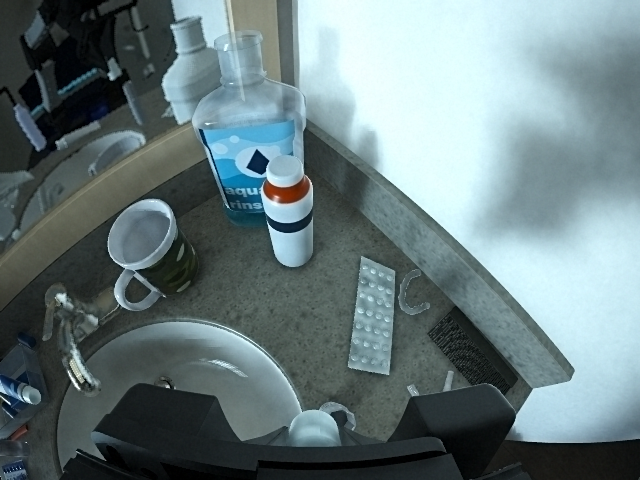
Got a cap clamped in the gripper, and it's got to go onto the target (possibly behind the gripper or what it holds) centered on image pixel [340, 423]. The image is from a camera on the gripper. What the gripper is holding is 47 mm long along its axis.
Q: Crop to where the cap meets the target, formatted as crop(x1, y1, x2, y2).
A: crop(250, 340, 390, 480)
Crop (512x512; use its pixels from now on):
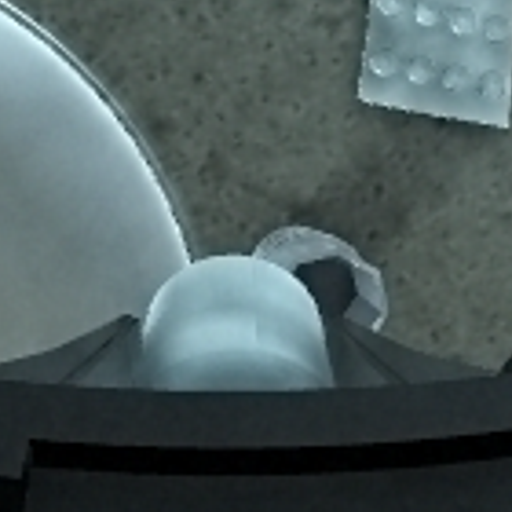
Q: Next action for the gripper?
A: Tilt the cap's tail end 15° up in the image, pivoting on its leading end. Move the cap 19.4 mm right and 0.9 mm up in the image. Then guide it straight on.
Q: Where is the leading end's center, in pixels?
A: (233, 327)
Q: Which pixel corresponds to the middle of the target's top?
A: (329, 304)
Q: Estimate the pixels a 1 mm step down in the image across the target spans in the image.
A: 4.6
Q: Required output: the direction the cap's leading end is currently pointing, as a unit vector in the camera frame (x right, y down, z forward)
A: [-0.02, 0.29, 0.96]
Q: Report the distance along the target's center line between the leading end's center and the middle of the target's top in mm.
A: Can't tell exactly when looking along the axis: probably 23 to 46 mm. A side view would help.
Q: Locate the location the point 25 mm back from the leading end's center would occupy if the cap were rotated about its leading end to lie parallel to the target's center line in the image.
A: (233, 346)
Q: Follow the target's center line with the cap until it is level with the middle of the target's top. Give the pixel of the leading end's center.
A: (233, 309)
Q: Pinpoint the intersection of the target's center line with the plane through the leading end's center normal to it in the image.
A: (345, 321)
